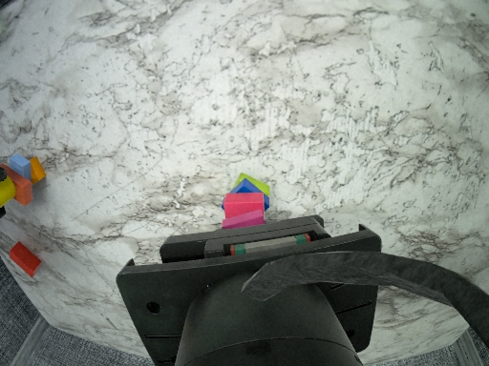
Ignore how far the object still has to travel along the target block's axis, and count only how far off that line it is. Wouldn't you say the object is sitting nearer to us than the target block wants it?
No

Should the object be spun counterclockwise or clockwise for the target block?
Clockwise

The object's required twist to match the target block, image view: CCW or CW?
CW

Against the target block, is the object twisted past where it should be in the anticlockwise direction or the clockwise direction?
anticlockwise

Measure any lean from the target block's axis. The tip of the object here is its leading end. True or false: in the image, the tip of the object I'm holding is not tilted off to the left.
False

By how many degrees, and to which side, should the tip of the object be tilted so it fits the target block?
5° to the right

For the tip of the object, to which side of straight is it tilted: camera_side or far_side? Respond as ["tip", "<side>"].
["tip", "far_side"]

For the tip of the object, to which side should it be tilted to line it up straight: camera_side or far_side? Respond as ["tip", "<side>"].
["tip", "camera_side"]

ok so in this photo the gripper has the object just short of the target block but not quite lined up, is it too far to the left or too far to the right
too far to the right

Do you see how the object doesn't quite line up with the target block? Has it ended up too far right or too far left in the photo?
It's ended up too far right.
